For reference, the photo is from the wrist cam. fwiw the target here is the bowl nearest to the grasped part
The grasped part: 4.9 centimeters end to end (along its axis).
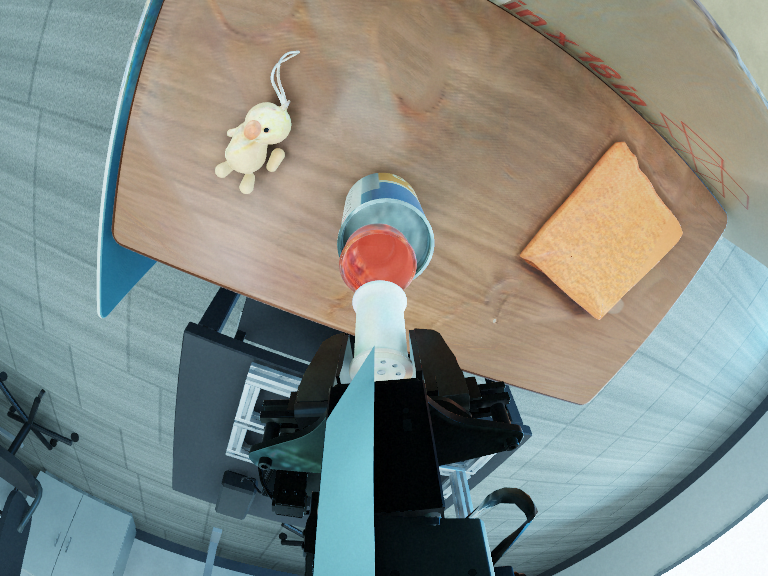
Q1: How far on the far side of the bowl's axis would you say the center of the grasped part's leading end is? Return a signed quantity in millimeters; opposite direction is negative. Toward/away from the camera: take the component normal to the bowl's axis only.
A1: 6
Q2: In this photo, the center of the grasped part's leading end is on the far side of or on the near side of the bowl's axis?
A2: Far side
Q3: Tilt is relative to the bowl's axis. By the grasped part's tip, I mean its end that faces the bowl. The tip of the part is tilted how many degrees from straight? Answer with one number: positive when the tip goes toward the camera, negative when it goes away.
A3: +8°
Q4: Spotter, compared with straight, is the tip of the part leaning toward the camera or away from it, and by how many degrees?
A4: Toward the camera, 8°
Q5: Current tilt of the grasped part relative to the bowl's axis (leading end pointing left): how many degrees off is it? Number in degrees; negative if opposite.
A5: -1
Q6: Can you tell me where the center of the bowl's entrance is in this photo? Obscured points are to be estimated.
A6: (378, 266)
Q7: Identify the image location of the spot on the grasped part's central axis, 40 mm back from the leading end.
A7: (381, 358)
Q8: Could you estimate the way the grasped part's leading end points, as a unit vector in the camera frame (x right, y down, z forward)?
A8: [-0.02, -0.63, 0.78]
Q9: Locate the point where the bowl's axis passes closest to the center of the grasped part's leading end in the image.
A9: (379, 292)
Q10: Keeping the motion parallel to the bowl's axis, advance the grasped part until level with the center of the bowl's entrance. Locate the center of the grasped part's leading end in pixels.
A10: (378, 275)
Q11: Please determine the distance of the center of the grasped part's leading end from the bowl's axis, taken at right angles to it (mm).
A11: 6 mm
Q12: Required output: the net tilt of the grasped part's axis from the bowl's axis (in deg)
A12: 8°
